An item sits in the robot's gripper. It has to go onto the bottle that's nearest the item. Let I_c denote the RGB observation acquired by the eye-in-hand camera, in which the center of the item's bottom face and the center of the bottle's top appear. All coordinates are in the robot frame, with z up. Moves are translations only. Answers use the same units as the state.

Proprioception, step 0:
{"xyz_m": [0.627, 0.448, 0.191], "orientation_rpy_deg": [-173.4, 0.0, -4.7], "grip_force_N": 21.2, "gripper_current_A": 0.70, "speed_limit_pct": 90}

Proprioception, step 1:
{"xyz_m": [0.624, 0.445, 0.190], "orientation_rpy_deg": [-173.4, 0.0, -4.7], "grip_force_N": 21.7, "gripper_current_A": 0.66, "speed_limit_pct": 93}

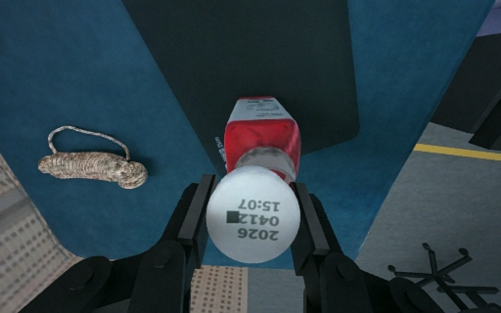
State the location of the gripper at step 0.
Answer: [0.627, 0.448, 0.191]
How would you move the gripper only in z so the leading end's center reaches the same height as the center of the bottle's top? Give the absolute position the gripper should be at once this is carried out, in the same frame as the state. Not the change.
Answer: [0.624, 0.445, 0.179]
